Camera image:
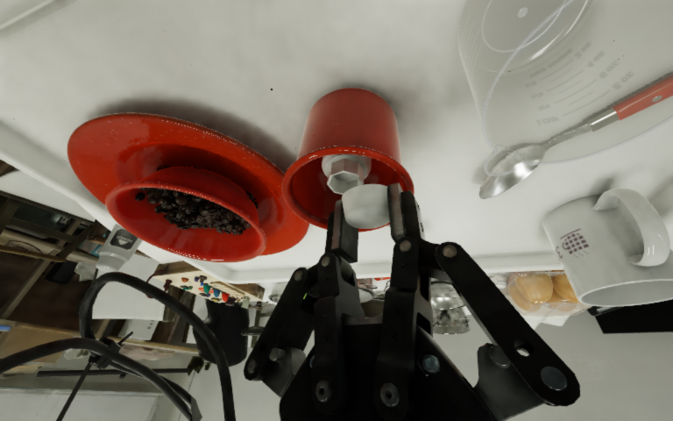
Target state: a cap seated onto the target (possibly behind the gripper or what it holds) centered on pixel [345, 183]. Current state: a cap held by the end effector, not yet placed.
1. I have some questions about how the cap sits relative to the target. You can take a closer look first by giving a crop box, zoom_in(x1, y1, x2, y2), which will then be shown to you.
zoom_in(310, 100, 450, 240)
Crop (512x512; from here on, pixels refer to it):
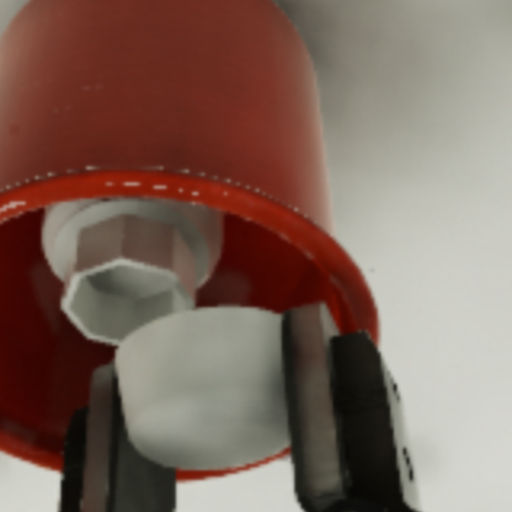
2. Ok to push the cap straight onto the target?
No. Tilt the cap's tail end 6.8° left and 12.0° to the near side, pivoting on its leading end. Shift the cap 14.8 mm left and 12.0 mm to the far side. Then guide it straight on.
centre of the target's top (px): (128, 306)
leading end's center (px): (208, 353)
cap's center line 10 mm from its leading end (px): (214, 406)
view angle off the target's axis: 48.4°
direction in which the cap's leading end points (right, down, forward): [-0.06, -0.91, 0.40]
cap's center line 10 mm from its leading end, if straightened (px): (207, 400)
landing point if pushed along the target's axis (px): (208, 265)
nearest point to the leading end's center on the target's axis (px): (123, 391)
